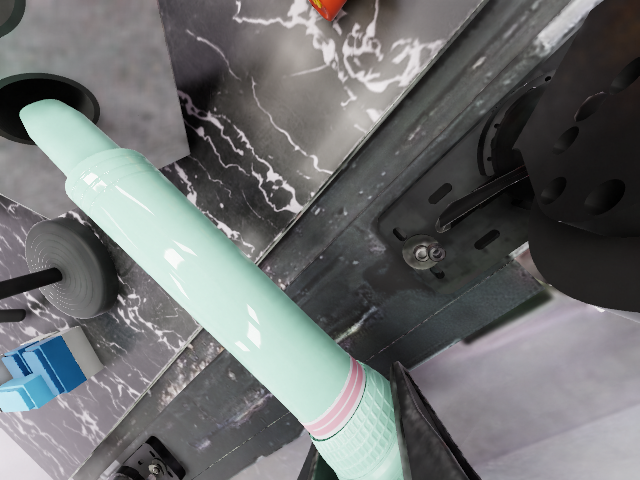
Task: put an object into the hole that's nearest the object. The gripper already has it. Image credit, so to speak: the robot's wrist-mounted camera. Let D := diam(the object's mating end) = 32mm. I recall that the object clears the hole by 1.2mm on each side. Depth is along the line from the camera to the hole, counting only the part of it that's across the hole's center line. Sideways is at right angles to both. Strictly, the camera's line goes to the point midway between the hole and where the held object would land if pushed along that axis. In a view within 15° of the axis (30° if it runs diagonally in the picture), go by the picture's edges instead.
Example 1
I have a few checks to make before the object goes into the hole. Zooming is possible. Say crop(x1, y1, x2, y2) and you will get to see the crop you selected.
crop(0, 60, 350, 410)
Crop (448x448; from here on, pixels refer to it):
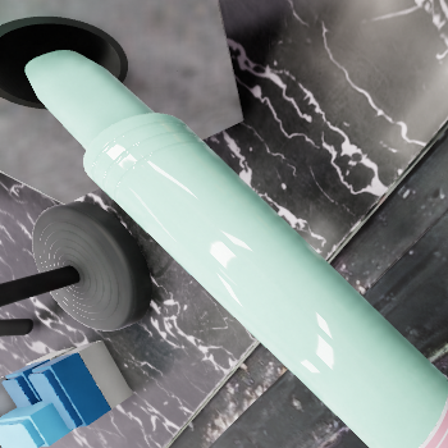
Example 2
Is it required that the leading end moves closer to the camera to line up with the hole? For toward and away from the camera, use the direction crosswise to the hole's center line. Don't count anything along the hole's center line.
no
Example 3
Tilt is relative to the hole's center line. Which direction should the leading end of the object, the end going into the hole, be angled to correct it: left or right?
right
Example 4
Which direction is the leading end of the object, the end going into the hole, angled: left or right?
left
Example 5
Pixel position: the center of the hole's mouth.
x=61, y=68
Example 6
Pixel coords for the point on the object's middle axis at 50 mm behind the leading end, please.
x=172, y=180
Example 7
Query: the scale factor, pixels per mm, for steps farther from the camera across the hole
2.8
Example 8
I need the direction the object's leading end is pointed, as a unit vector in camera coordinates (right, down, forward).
[-0.70, -0.71, -0.07]
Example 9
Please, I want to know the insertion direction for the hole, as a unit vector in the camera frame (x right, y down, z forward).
[-0.64, -0.77, -0.04]
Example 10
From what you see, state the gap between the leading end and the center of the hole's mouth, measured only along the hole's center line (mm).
6 mm
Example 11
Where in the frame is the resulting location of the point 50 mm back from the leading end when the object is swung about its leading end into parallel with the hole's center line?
x=160, y=187
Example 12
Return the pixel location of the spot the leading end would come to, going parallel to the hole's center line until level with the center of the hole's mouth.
x=45, y=54
